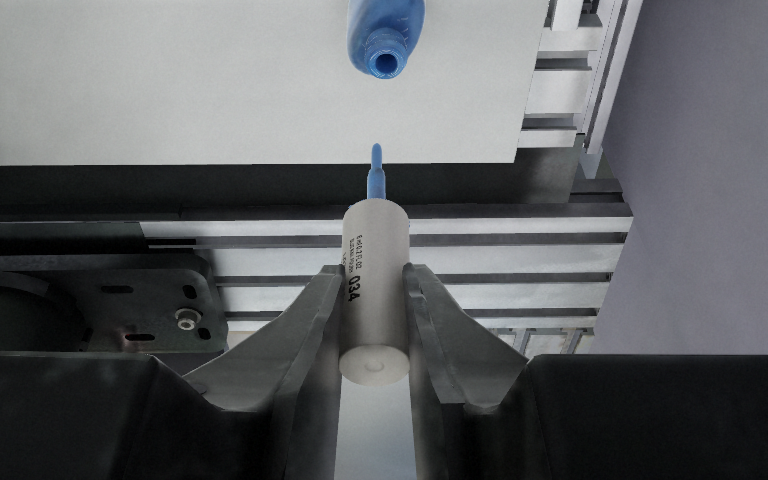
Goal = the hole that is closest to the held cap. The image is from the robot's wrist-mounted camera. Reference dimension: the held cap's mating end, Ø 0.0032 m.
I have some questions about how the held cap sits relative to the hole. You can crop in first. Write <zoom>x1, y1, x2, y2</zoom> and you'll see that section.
<zoom>250, 10, 470, 230</zoom>
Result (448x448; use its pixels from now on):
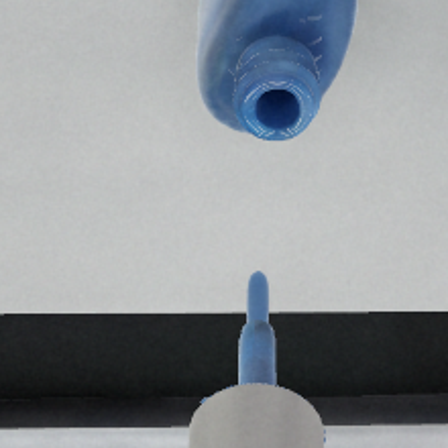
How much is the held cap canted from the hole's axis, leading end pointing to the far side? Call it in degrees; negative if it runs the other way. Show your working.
If it were straight, the held cap would be seen about 37° from end-on
It's seen about 35° from end-on
Its tail end leans 37 - 35 = 2° to the near side, so its leading end points to the far side
Answer: 2
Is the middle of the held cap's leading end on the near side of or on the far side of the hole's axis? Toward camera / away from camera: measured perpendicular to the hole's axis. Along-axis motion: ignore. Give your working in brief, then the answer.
Leading end at [258, 274], hole at [277, 109]
Gap along the axis ≈ 18.5 mm
Pushed straight in, it lands at [257, 200]
Its miss has a component of 90.2 px to the far side
Scale that way ≈ 5.89 px/mm
Offset = 90.2 / 5.89 = 15.3 mm
Answer: Far side
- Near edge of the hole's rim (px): [277, 90]
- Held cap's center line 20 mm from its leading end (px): [257, 362]
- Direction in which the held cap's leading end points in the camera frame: [0.00, -0.68, 0.73]
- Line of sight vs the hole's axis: 30 degrees
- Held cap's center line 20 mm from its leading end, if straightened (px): [258, 367]
